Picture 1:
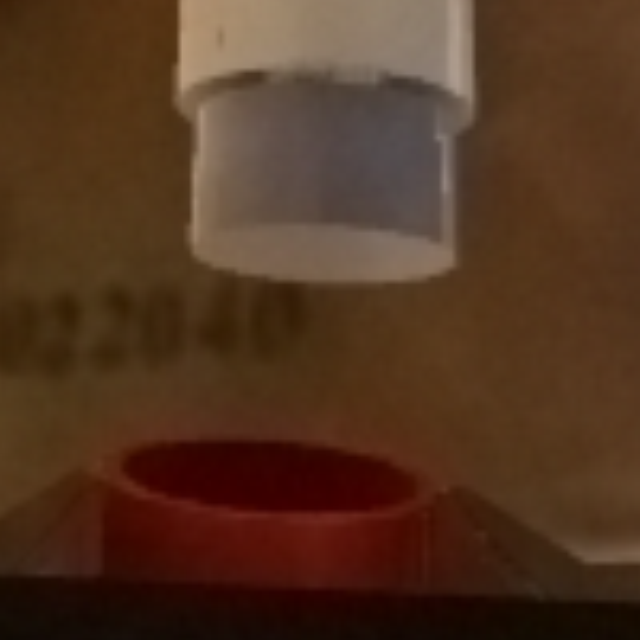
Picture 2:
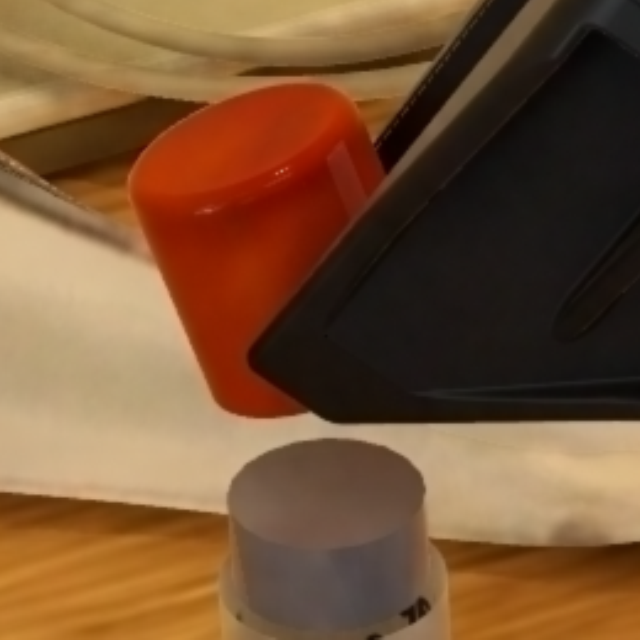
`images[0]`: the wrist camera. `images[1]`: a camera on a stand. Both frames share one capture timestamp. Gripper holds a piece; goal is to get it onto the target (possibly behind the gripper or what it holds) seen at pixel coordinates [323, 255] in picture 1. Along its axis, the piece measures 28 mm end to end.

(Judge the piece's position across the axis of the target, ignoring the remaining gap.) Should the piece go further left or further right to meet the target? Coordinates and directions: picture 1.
right

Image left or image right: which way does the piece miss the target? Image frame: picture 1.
Image left

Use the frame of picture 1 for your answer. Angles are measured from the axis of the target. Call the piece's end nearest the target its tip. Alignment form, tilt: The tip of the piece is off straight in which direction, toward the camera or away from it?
The tip is off straight by 18° toward the camera.

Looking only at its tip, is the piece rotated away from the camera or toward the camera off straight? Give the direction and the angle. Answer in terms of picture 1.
Toward the camera, 18°
